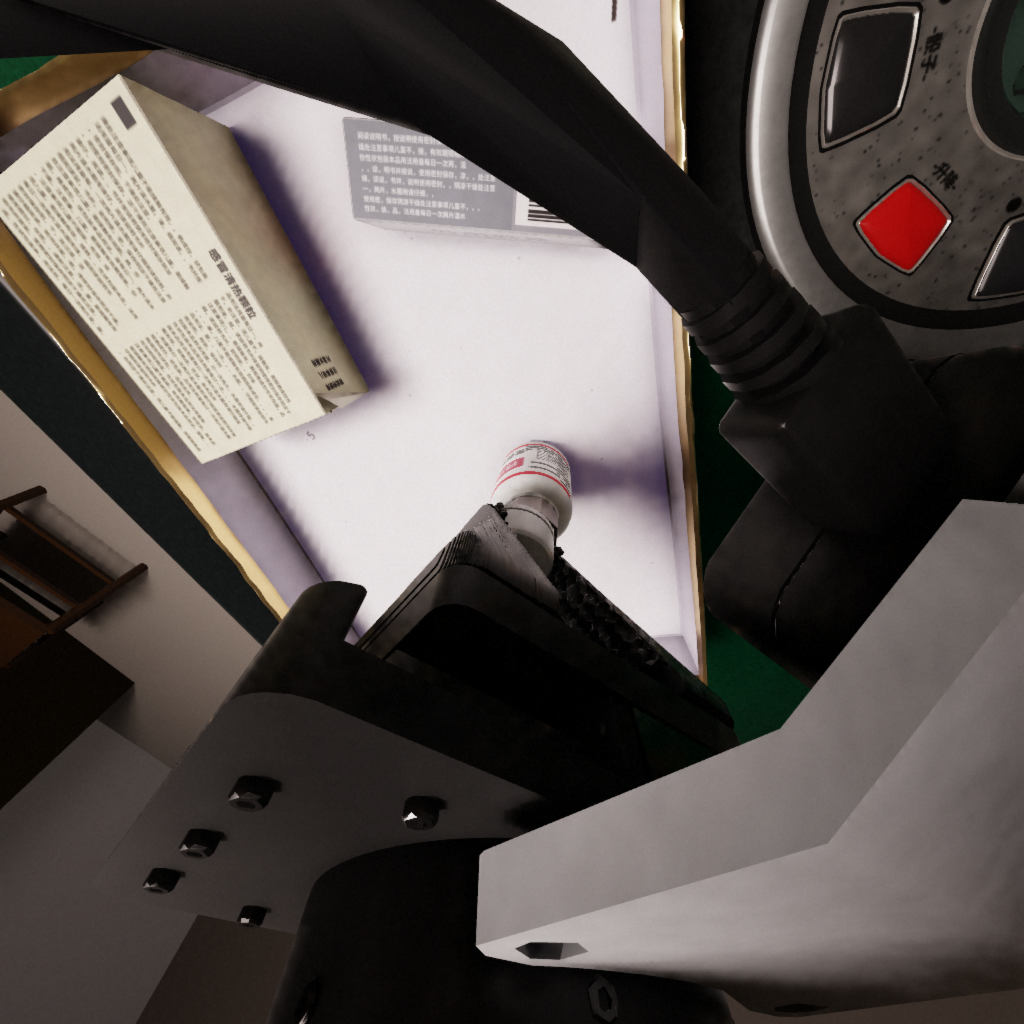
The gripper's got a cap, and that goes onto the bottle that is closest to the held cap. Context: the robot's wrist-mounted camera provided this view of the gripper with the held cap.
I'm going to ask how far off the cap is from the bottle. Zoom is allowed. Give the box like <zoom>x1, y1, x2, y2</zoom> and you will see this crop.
<zoom>430, 450, 600, 620</zoom>
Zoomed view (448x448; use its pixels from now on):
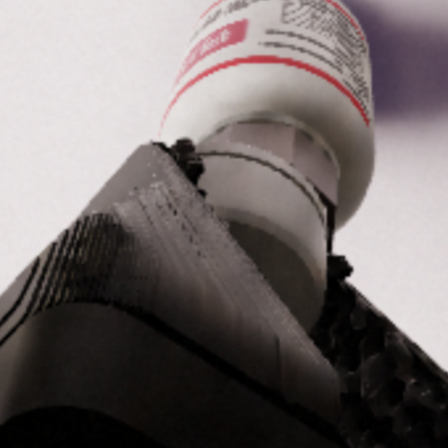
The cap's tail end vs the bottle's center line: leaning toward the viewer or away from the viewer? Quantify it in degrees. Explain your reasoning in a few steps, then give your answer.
If it were straight, the cap would be seen about 35° from end-on
It's seen about 40° from end-on
Its tail end leans 40 - 35 = 5° away from the viewer, so its leading end points toward the viewer
Answer: Away, 5°
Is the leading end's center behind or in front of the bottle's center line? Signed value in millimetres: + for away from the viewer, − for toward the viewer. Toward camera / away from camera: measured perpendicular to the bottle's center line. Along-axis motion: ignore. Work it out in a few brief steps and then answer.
Leading end at [222, 224], bottle at [256, 227]
Gap along the axis ≈ 3.3 mm
Pushed straight on, it lands at [224, 212]
Its miss has a component of 10.6 px toward the viewer
Scale that way ≈ 5.62 px/mm
Offset = 10.6 / 5.62 = 1.9 mm
Answer: -1.9
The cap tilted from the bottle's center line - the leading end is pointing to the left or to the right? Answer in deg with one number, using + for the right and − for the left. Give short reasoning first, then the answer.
Leading end at [222, 224]
10 mm back along its center line: [216, 271]
If it were straight, that would be at [215, 266]
The difference has a component of 2.3 px to the right
At about 7.38 px/mm, that's 2.3 / 7.38 = 0.3 mm
Its tail end leans asin(0.3 / 10) = 2° that way, so its leading end points to the left
Answer: -2
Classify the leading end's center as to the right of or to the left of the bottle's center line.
Left
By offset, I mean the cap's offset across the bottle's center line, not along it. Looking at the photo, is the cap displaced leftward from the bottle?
Yes
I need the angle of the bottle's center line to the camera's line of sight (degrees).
35°
